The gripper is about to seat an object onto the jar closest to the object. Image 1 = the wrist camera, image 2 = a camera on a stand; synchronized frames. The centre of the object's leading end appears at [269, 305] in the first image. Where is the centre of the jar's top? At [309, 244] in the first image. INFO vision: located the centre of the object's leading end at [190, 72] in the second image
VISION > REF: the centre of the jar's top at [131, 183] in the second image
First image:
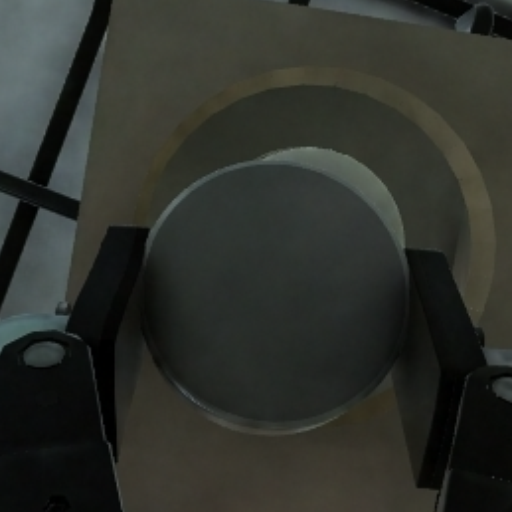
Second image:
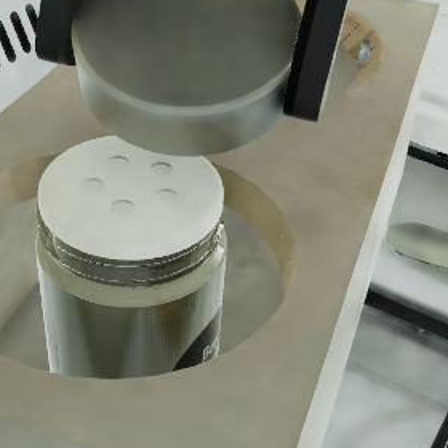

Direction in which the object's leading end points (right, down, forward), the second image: [-0.03, 0.54, 0.84]
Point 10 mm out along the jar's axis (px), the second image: [131, 144]
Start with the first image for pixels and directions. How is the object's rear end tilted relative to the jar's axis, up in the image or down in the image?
Up
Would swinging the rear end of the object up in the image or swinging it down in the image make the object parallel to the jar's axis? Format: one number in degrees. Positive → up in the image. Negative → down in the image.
-17
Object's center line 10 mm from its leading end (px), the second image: [189, 35]
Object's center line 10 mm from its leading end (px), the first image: [273, 292]
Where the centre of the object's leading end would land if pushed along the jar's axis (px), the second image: [187, 162]
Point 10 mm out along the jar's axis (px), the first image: [316, 245]
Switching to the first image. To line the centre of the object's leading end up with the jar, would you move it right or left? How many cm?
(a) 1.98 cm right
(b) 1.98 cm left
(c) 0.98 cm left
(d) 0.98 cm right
d
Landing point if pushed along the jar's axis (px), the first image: [261, 297]
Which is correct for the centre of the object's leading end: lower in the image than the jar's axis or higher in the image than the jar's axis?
Lower
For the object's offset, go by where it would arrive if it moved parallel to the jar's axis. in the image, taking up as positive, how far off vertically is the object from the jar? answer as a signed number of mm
-10.5 mm
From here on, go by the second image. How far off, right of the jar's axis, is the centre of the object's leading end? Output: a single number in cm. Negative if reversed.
1.19
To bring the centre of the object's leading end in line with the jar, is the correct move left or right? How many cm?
1.19 cm left
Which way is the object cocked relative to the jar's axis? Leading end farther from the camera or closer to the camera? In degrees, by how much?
16 degrees farther
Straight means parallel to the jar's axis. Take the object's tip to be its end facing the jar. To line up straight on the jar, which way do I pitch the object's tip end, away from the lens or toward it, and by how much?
Toward the lens, 16°
